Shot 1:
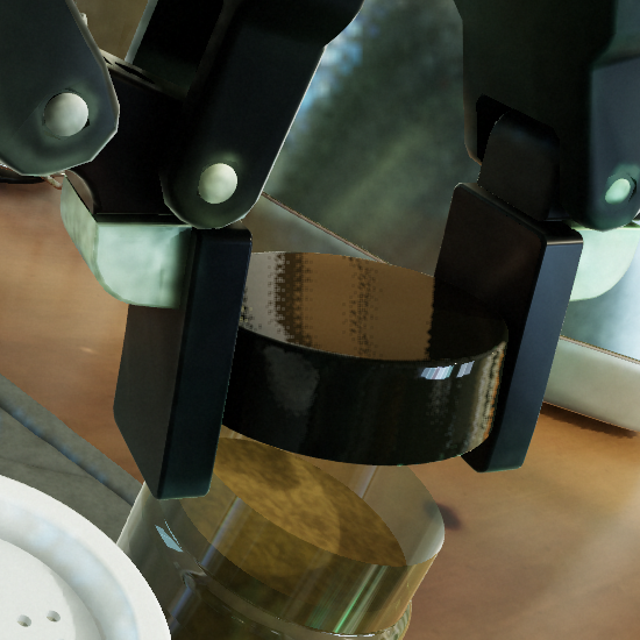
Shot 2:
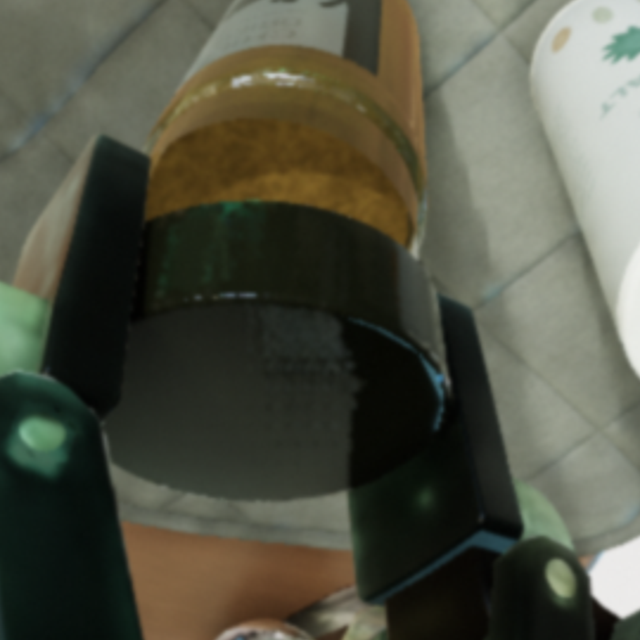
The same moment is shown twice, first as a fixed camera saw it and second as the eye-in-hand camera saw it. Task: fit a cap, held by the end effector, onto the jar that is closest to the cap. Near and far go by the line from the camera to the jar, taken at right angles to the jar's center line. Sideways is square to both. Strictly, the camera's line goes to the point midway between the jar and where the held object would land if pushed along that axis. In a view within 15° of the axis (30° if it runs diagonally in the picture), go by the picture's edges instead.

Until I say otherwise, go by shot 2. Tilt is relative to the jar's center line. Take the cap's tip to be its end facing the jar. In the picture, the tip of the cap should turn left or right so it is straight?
right
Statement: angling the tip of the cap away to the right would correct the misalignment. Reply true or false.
true
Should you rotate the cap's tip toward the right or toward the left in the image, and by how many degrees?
Toward the right, 10°
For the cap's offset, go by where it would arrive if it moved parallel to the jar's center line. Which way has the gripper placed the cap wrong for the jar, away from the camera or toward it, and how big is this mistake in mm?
Away from the camera, 2.6 mm.
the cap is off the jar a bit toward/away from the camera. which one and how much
away, 2.6 mm
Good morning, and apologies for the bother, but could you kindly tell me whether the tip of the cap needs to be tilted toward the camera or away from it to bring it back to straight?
Away
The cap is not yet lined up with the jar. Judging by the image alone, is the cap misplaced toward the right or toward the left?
Toward the right
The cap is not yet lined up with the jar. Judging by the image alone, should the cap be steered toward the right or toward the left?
Toward the left
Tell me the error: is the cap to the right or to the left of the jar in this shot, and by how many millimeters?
To the right, 1.2 millimeters
